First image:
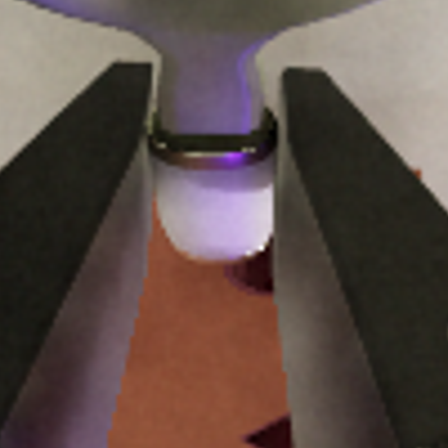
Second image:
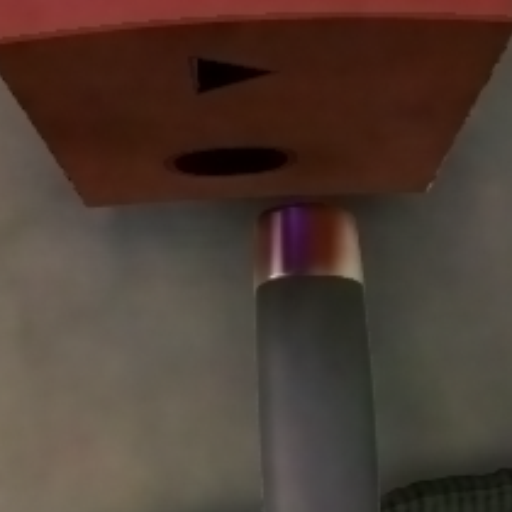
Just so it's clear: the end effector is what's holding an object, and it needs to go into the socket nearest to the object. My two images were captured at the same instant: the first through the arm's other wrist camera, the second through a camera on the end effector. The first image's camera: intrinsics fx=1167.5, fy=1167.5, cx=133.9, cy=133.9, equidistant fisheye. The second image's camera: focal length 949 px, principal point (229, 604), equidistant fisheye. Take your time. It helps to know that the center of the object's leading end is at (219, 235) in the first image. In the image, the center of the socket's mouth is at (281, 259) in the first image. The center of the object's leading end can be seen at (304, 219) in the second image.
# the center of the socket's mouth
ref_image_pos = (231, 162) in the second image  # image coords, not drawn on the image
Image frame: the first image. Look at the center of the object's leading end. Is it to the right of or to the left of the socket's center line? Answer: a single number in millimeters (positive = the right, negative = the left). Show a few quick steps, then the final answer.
Leading end at (219, 235), socket at (281, 259)
Gap along the axis ≈ 9.4 mm
Pushed straight in, it lands at (220, 262)
Its miss has a component of 61.0 px to the left
Scale that way ≈ 6.14 px/mm
Offset = 61.0 / 6.14 = 9.9 mm
Final answer: -9.9

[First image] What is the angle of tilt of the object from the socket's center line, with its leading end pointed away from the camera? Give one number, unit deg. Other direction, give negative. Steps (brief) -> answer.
If it were straight, the object would be seen about 27° from end-on
It's seen about 8° from end-on
Its tail end leans 27 - 8 = 19° nearer to the camera, so its leading end points further from the camera
Final answer: +19

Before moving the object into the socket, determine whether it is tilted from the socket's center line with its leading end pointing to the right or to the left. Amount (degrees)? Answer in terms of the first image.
1° left

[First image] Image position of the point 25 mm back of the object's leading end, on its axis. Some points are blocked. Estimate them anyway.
(218, 209)

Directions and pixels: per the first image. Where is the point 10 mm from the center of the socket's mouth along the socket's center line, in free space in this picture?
(283, 231)

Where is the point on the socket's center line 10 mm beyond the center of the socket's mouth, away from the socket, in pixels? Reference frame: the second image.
(234, 227)

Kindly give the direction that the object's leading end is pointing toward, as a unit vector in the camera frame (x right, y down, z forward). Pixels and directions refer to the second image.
[-0.02, -0.98, 0.21]

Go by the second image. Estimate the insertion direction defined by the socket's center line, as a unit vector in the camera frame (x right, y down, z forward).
[-0.04, -0.99, -0.12]

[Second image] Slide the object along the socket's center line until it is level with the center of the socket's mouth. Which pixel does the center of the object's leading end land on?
(300, 157)
